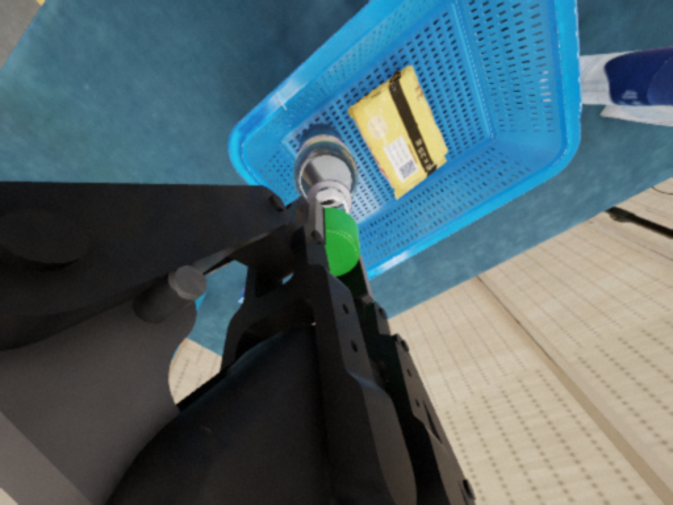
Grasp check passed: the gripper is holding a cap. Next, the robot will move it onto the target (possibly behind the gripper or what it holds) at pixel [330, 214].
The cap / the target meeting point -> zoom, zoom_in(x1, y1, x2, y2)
zoom_in(260, 160, 400, 300)
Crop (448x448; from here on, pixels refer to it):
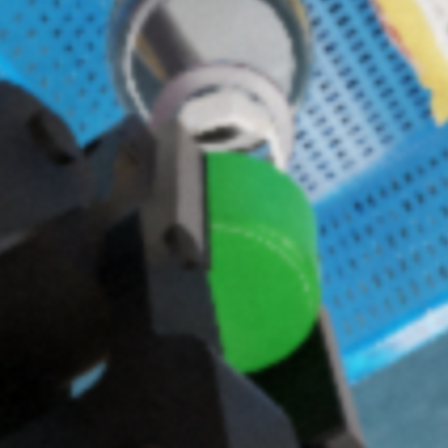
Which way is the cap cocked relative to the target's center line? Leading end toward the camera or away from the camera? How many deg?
toward, 3.8°
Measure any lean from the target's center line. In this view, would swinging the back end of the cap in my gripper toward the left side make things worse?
Yes
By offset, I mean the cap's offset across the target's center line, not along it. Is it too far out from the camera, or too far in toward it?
Too far in toward the camera, 5.3 mm.
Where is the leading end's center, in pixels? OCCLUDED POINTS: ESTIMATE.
(224, 233)
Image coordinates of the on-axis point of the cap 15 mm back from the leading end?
(219, 288)
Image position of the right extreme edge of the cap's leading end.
(316, 228)
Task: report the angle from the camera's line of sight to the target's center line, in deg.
25.3°
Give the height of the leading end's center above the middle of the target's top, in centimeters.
3.41 cm
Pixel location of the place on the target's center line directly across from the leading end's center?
(239, 258)
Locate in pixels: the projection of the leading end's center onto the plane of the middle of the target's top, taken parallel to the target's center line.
(215, 151)
